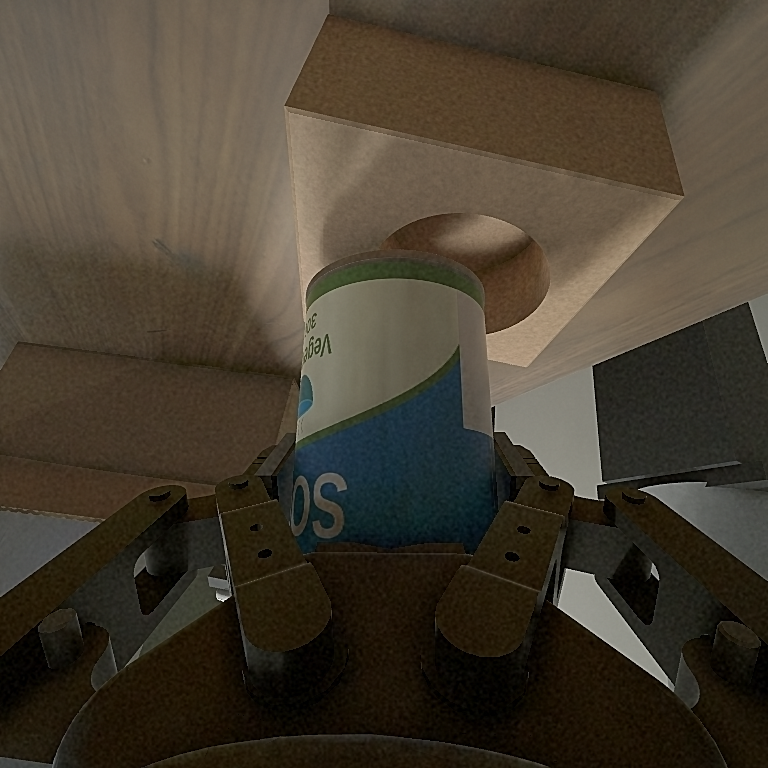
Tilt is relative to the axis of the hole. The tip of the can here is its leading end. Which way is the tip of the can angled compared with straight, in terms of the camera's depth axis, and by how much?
Toward the camera, 9°
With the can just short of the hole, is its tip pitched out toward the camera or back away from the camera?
Out toward the camera
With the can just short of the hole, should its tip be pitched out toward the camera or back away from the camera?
Back away from the camera
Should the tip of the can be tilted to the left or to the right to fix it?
The tip should be tilted to the right.
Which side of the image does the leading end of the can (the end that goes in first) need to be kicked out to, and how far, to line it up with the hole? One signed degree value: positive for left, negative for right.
-8°
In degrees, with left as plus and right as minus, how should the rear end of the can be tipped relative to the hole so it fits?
+8°
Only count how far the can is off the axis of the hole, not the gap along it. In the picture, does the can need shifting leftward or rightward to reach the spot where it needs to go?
It needs shifting rightward.
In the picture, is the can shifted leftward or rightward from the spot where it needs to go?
It's shifted leftward.
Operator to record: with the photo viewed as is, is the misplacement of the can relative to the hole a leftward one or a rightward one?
Leftward
